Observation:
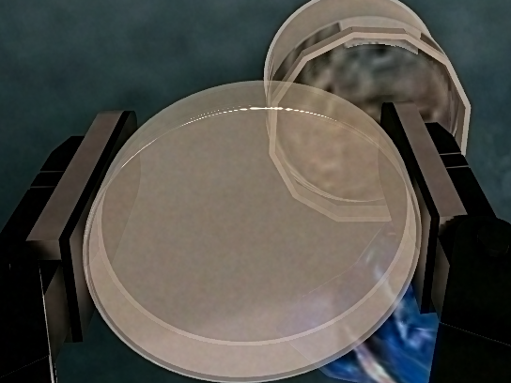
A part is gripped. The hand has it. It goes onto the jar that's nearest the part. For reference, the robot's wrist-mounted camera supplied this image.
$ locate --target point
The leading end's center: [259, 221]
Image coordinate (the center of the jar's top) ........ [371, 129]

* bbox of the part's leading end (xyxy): [95, 80, 411, 345]
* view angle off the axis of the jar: 29 degrees
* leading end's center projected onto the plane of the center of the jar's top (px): [263, 134]
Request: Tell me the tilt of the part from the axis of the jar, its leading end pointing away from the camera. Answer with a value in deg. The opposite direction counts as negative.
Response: -6
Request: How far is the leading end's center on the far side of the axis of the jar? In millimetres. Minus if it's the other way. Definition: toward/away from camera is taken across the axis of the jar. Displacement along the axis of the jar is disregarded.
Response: -4.2
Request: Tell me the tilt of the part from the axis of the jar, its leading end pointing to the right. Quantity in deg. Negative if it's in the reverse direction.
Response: 1
